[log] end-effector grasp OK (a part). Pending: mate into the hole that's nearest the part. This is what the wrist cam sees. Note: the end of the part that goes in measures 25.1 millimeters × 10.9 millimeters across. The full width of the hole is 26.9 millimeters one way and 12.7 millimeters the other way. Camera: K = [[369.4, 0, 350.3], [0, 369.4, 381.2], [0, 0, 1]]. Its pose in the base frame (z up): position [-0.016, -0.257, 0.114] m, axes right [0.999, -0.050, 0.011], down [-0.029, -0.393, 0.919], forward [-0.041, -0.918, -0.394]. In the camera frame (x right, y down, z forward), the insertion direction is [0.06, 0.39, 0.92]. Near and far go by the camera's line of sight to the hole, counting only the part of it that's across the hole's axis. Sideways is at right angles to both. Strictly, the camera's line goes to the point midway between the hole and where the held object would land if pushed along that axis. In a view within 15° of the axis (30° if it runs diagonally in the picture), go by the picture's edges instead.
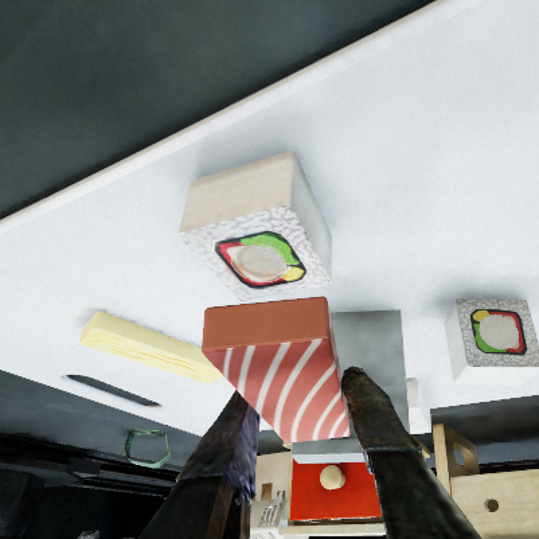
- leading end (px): (317, 426)
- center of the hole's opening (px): (341, 425)
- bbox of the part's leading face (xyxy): [284, 409, 350, 443]
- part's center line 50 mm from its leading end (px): (291, 373)
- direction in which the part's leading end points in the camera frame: [0.05, 0.39, 0.92]
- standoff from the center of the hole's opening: 24 mm
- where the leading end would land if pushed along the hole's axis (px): (324, 441)
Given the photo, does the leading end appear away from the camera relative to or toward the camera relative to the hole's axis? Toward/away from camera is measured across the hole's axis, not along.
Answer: toward
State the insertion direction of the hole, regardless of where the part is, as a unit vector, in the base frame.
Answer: [0.01, -1.00, 0.00]
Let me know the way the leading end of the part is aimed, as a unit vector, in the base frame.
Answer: [0.00, -1.00, -0.01]
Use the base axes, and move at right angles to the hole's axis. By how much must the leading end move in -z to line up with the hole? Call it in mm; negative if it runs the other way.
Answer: 7
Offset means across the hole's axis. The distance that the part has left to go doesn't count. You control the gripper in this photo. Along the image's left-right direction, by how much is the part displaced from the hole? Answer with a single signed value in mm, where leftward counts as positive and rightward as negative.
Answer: +10 mm
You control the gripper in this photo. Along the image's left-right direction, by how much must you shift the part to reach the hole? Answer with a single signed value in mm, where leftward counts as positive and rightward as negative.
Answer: -10 mm
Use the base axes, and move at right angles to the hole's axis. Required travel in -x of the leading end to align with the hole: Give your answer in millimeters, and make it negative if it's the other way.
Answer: -7
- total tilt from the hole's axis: 1°
